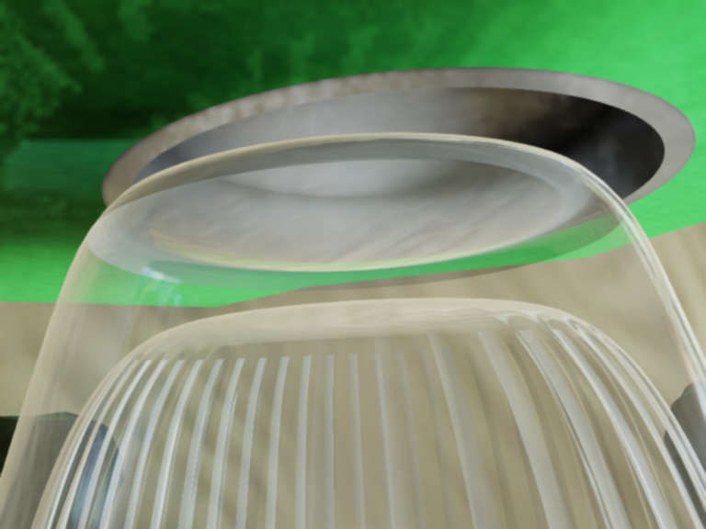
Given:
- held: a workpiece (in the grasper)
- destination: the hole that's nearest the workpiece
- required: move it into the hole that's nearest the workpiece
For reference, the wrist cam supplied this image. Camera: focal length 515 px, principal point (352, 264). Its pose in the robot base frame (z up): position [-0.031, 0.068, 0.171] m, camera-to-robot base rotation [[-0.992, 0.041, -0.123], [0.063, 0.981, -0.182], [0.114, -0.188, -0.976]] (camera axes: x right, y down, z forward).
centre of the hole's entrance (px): (388, 212)
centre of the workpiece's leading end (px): (355, 231)
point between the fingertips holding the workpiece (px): (371, 392)
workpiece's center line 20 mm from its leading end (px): (365, 404)
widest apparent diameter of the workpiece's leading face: 513 px
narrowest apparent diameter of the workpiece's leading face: 145 px
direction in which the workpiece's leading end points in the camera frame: [-0.05, -0.98, 0.19]
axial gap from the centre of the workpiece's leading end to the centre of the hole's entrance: 4.4 mm
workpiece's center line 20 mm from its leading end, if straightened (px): (366, 403)
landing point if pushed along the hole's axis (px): (353, 196)
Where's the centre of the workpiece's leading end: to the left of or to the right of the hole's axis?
left
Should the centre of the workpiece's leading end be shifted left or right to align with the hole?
right
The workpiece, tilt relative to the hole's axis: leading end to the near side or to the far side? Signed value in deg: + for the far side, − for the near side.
+1
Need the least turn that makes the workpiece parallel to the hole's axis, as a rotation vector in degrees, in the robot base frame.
[-1, 0, 1]
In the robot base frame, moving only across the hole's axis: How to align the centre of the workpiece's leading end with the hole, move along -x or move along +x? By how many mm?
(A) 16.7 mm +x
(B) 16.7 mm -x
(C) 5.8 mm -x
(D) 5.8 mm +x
C
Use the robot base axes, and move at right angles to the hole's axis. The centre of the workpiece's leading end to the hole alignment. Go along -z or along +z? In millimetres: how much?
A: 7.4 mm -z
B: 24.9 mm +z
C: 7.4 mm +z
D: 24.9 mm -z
A
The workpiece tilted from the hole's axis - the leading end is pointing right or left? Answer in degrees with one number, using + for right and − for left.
+1
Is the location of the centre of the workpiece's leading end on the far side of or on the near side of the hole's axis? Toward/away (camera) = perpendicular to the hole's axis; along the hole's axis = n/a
near side
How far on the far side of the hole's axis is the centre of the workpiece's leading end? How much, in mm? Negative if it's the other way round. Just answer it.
-8.2
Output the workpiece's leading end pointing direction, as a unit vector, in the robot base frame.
[-0.01, -1.00, -0.01]
